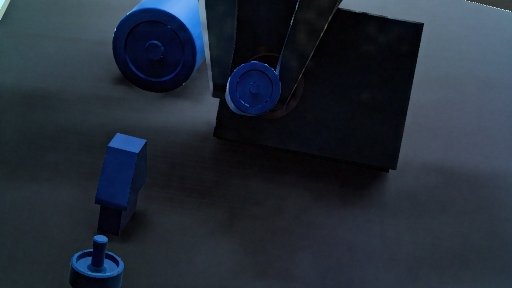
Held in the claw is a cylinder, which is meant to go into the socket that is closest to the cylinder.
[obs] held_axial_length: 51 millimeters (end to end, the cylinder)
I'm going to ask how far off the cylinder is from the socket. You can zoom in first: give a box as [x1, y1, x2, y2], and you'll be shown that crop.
[140, 0, 330, 190]
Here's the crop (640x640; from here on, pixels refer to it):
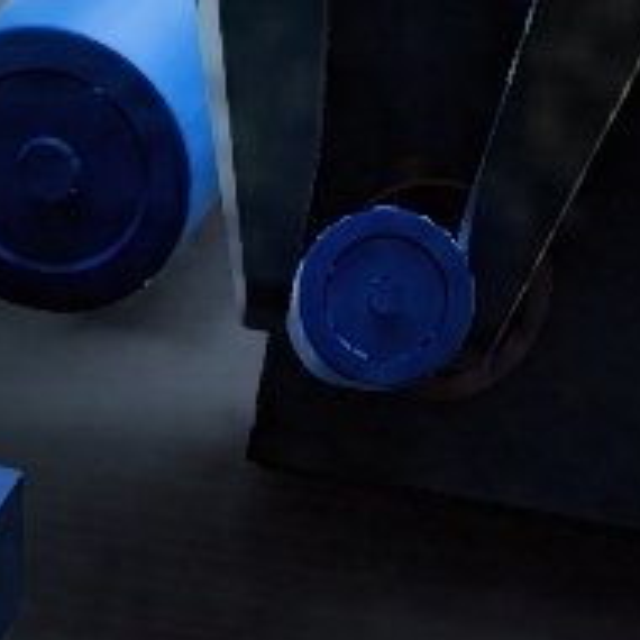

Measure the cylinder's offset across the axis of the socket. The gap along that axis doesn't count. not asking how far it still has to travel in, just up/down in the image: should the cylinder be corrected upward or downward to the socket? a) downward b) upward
b

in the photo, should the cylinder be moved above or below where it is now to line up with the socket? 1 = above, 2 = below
1

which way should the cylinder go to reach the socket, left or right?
right

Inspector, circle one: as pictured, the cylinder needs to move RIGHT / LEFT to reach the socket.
Right

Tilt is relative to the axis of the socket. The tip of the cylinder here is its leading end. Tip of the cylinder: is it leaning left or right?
Left.

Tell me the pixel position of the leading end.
(363, 312)

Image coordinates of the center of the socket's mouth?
(430, 278)

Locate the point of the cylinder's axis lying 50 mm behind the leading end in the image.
(386, 298)

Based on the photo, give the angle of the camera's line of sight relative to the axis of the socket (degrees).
2°

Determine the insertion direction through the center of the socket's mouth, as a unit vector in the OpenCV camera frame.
[0.03, -0.03, 1.00]

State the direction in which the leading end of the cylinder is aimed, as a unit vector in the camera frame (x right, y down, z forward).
[-0.04, -0.02, 1.00]

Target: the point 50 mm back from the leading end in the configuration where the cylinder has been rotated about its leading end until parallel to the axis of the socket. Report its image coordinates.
(340, 306)

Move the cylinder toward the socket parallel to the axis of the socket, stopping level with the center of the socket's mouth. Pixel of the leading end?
(369, 314)

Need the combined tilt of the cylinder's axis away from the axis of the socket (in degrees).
4°
